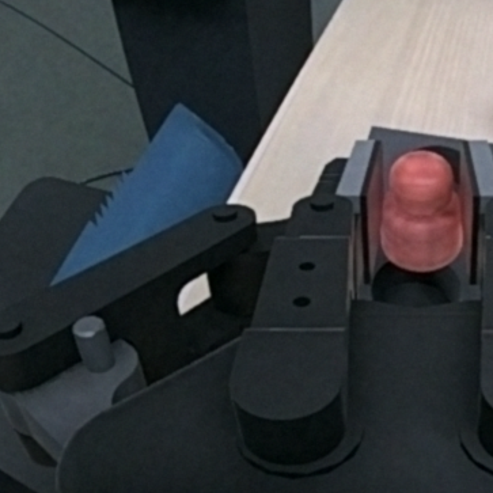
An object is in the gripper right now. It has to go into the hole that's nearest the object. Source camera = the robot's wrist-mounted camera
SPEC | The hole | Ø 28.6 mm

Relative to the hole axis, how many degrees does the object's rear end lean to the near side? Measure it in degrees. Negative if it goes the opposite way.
-4
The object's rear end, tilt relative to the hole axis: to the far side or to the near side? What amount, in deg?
Far side, 4°
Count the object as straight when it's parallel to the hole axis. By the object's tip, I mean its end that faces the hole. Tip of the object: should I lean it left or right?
Left.
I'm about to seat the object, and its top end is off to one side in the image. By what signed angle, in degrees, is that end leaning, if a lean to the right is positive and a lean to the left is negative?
-4°
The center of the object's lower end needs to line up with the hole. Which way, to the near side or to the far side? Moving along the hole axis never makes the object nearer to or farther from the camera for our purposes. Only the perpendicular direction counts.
Near side
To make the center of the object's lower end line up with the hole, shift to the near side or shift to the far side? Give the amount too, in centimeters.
Near side, 0.17 cm
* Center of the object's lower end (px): (421, 241)
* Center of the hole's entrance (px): (416, 289)
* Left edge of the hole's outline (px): (371, 284)
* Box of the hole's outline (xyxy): [370, 253, 462, 329]
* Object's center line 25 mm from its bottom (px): (421, 177)
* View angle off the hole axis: 33°
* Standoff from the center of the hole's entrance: 2.32 cm
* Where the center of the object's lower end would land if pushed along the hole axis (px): (416, 285)
